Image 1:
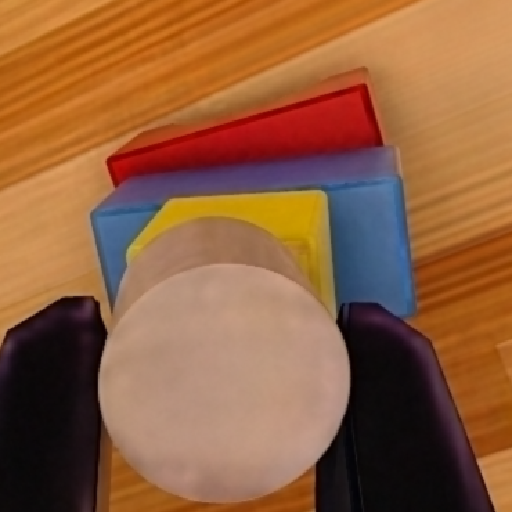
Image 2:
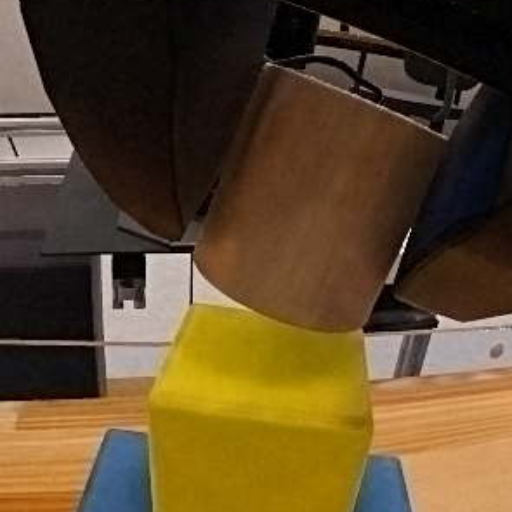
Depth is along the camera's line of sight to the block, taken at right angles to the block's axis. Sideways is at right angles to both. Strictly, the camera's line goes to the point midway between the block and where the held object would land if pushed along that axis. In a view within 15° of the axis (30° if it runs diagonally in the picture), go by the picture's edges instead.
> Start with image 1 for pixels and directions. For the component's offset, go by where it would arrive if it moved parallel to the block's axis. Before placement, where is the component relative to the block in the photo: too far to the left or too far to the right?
It's too far to the left.
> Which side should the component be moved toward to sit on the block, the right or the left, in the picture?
right
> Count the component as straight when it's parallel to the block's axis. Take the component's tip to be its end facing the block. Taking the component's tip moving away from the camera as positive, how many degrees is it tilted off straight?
12°
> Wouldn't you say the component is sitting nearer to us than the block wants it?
Yes
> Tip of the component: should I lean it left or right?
Right.
